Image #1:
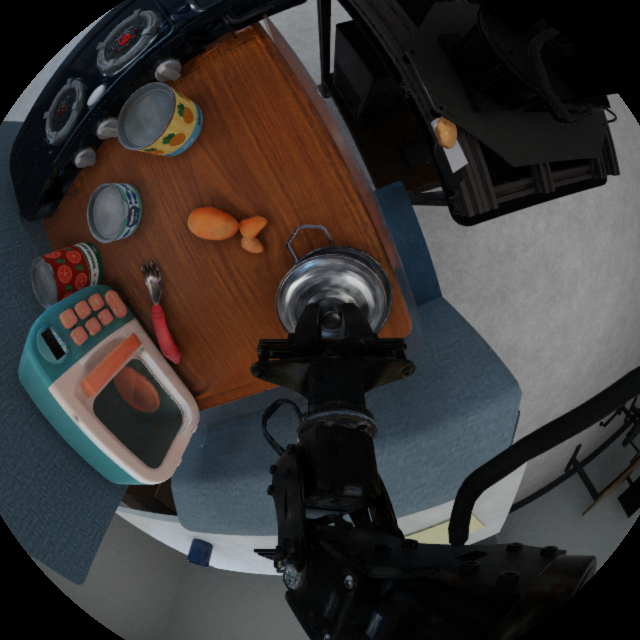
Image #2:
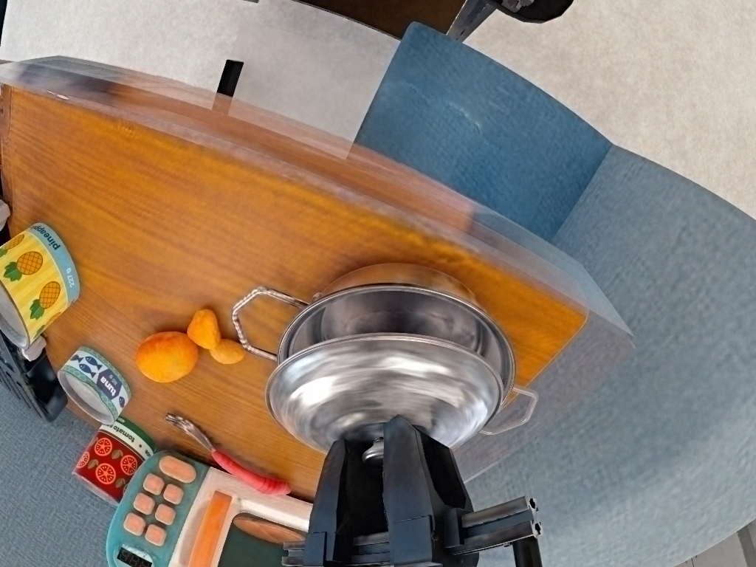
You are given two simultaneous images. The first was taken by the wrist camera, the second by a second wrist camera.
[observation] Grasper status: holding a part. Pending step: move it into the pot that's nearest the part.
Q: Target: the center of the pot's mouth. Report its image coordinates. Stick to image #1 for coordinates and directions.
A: (337, 301)
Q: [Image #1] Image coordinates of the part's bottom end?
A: (332, 306)
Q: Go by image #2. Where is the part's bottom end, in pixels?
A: (385, 408)
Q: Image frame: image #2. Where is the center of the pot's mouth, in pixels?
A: (394, 387)
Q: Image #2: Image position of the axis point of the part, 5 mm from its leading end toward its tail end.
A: (385, 419)
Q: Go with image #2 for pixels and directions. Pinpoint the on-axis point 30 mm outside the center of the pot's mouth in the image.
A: (389, 450)
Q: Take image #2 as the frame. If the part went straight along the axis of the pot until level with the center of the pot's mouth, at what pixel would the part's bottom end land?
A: (387, 393)
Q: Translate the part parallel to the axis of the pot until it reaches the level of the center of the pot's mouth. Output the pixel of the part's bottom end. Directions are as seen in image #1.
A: (331, 303)
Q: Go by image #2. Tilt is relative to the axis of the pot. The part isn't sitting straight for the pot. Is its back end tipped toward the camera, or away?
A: Away
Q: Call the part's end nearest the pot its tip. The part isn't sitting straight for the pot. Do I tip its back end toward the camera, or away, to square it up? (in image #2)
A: Toward
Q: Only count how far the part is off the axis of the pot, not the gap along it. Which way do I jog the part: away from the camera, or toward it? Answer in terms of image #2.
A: toward
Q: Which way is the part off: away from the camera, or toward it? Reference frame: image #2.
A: away
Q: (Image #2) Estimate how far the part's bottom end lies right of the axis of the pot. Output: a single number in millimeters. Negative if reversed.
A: -2.9
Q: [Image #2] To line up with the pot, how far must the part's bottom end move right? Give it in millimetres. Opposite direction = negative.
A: 2.9
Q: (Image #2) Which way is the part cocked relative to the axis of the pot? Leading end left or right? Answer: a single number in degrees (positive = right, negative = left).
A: -6
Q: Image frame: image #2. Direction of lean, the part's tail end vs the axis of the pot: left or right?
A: right
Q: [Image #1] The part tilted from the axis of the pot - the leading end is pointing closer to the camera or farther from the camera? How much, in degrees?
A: closer, 8°
